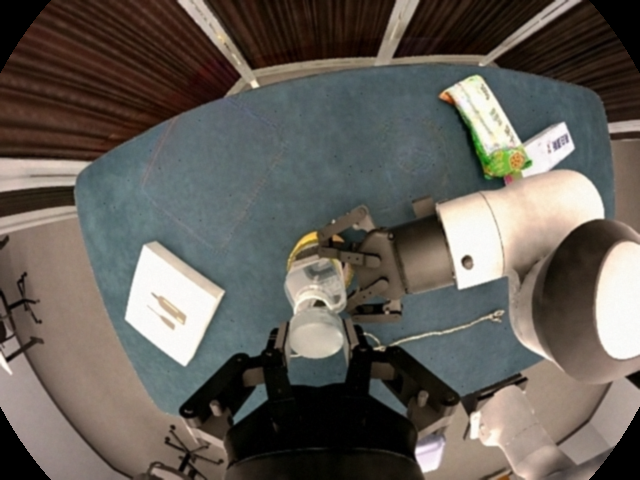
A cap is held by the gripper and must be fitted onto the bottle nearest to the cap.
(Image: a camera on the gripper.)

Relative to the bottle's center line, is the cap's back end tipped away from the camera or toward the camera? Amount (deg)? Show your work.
If it were straight, the cap would be seen about 32° from end-on
It's seen about 46° from end-on
Its back end leans 46 - 32 = 14° away from the camera, so its leading end points toward the camera
=> away, 14°
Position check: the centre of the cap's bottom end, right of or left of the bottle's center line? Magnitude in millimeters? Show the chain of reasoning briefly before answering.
Leading end at [316, 325], bottle at [313, 313]
Gap along the axis ≈ 30.9 mm
Pushed straight on, it lands at [317, 307]
Its miss has a component of 4.1 px right
Scale that way ≈ 1.11 px/mm
Offset = 4.1 / 1.11 = 3.7 mm
=> right, 3.7 mm
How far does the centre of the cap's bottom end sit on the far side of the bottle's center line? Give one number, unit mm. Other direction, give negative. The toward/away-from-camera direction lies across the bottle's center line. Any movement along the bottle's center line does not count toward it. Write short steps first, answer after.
Leading end at [316, 325], bottle at [313, 313]
Gap along the axis ≈ 30.9 mm
Pushed straight on, it lands at [317, 307]
Its miss has a component of 6.2 px toward the camera
Scale that way ≈ 0.97 px/mm
Offset = 6.2 / 0.97 = 6.4 mm
=> -6.4
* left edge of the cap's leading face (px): [289, 324]
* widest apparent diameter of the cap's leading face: 52 px
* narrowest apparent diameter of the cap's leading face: 36 px
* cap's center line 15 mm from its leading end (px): [316, 339]
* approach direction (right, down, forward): [0.04, -0.20, 0.98]
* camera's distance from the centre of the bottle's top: 22.8 cm
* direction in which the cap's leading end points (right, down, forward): [-0.05, -0.44, 0.90]
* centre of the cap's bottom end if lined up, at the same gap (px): [310, 331]
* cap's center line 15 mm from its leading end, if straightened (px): [314, 336]
